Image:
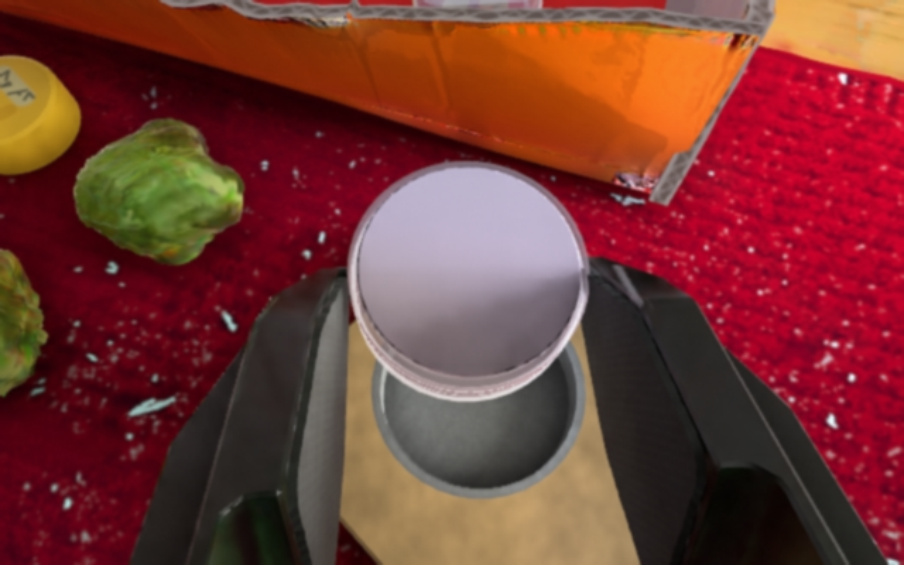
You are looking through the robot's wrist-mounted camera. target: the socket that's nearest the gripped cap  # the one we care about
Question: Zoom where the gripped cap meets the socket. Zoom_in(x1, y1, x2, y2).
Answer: zoom_in(240, 45, 760, 565)
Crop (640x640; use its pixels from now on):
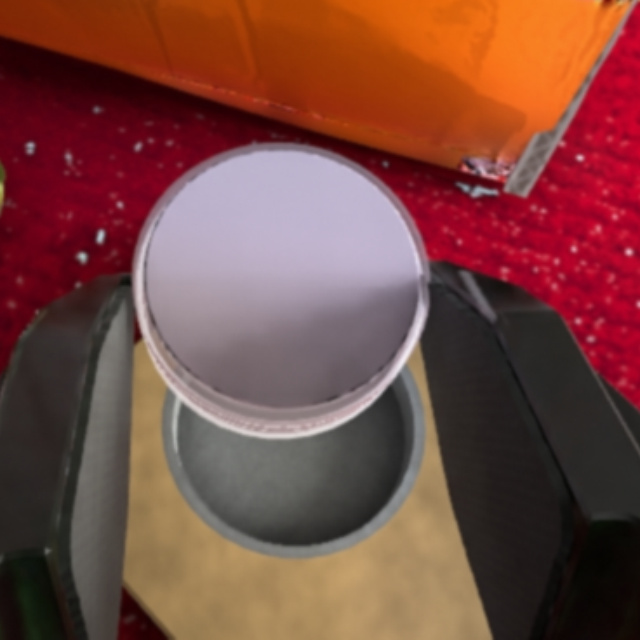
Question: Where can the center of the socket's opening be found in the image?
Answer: [294, 420]
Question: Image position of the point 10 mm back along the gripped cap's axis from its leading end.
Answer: [280, 280]
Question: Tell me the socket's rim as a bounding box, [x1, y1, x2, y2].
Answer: [172, 308, 413, 546]
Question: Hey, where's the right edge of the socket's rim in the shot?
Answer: [414, 442]
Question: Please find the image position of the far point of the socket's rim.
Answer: [313, 309]
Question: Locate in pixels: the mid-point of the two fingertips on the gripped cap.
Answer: [277, 287]
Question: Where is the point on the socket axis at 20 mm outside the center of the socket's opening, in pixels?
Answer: [302, 386]
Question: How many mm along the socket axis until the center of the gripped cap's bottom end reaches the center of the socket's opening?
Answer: Unclear when looking along the axis: roughly 24 to 39 mm. A look from the side would settle it.
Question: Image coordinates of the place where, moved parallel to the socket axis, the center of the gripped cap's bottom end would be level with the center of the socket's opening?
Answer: [269, 366]
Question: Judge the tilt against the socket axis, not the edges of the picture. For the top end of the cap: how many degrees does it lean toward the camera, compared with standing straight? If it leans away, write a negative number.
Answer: +3°
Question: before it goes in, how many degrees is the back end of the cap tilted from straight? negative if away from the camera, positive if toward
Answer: +3°
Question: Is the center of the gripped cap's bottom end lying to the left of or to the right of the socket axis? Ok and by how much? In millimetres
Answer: Left, 5.9 mm
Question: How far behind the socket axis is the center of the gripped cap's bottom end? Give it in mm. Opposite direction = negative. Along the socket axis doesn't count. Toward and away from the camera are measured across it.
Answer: +8.5
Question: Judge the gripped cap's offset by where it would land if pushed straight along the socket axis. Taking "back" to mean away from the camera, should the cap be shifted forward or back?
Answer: forward
